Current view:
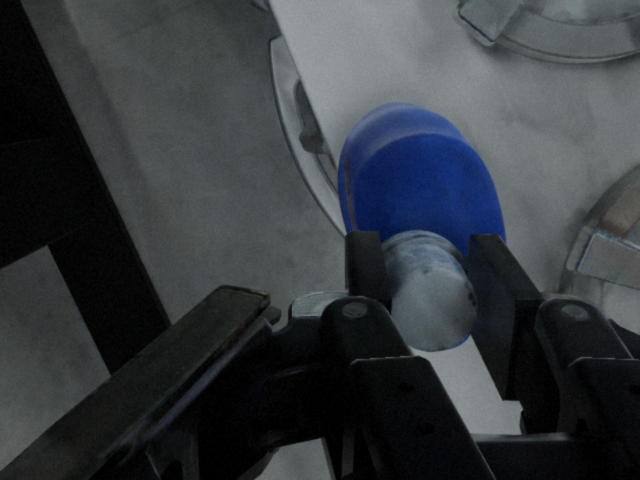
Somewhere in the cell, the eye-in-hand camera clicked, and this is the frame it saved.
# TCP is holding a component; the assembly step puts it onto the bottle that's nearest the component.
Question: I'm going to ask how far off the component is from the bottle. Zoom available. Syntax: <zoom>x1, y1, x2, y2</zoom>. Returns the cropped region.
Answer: <zoom>300, 180, 500, 380</zoom>
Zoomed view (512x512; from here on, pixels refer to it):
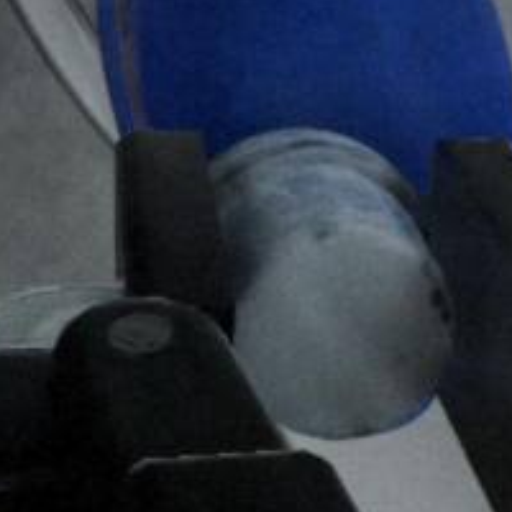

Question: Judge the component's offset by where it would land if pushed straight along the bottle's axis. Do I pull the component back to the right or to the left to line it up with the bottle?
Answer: right

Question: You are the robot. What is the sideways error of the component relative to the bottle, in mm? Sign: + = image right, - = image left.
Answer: -7.5 mm

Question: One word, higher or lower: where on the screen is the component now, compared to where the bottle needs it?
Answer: lower

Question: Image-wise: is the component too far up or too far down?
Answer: Too far down

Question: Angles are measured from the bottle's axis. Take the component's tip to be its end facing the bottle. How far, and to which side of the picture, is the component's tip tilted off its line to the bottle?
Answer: 4° to the left

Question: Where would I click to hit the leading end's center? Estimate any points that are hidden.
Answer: (294, 257)

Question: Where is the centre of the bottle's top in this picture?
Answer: (365, 212)

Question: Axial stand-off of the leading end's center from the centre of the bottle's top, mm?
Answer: 5.8 mm

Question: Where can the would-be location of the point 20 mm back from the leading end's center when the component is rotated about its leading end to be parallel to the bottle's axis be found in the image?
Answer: (317, 315)

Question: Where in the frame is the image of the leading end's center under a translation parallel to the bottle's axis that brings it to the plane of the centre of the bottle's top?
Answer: (288, 243)

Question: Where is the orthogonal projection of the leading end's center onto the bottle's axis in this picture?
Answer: (373, 226)
